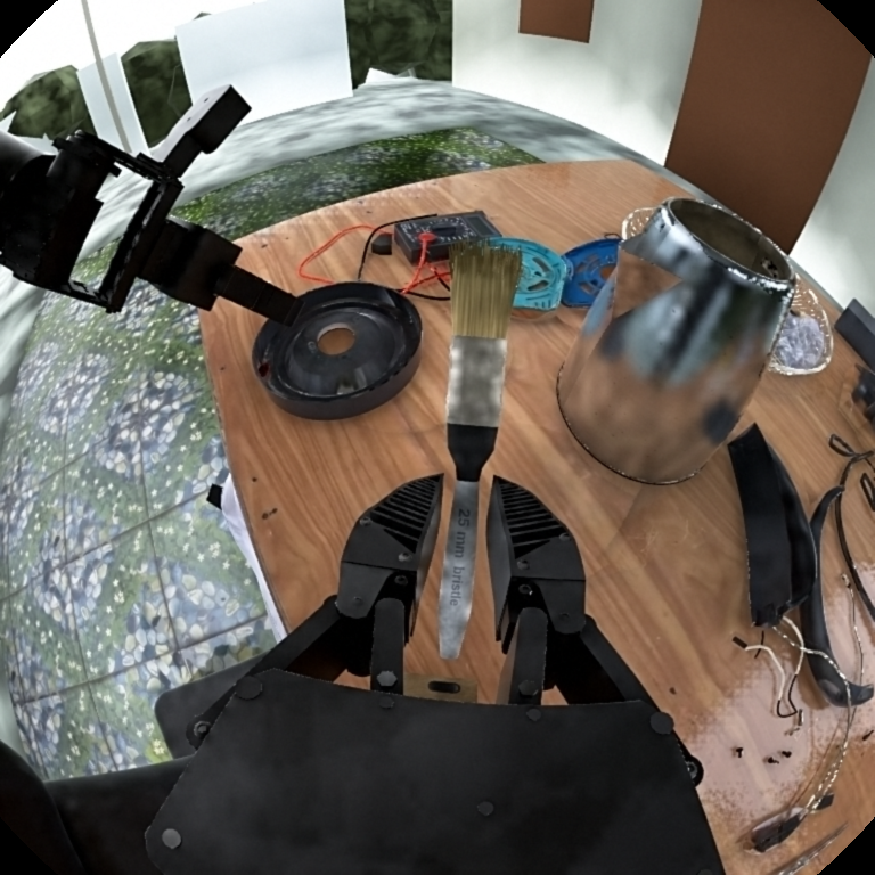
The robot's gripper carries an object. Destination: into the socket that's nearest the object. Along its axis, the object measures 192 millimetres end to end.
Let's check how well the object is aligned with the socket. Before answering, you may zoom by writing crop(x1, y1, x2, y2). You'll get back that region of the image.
crop(370, 580, 500, 710)
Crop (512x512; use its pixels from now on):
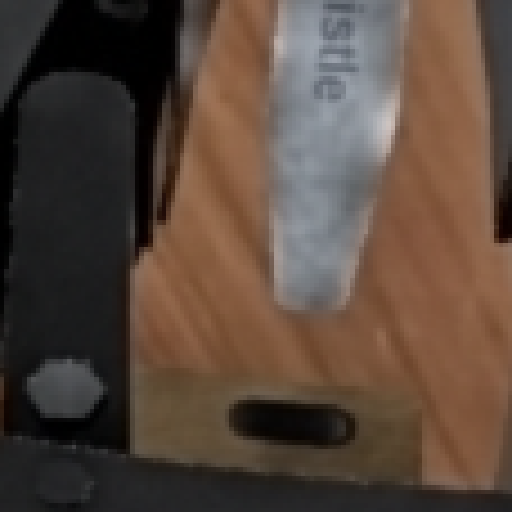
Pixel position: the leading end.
(310, 296)
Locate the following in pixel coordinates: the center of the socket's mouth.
(292, 422)
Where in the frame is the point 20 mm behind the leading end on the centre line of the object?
(324, 178)
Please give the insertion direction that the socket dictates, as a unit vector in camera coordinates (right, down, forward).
[-0.09, 1.00, -0.01]
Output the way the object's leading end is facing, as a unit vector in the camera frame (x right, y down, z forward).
[-0.07, 0.98, 0.19]
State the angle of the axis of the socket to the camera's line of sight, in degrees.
55 deg
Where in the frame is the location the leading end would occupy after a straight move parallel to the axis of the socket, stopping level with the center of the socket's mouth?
(294, 420)
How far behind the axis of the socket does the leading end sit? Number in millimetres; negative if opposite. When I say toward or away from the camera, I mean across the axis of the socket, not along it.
0
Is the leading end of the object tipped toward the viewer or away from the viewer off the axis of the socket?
away
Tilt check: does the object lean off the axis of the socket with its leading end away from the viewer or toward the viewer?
away
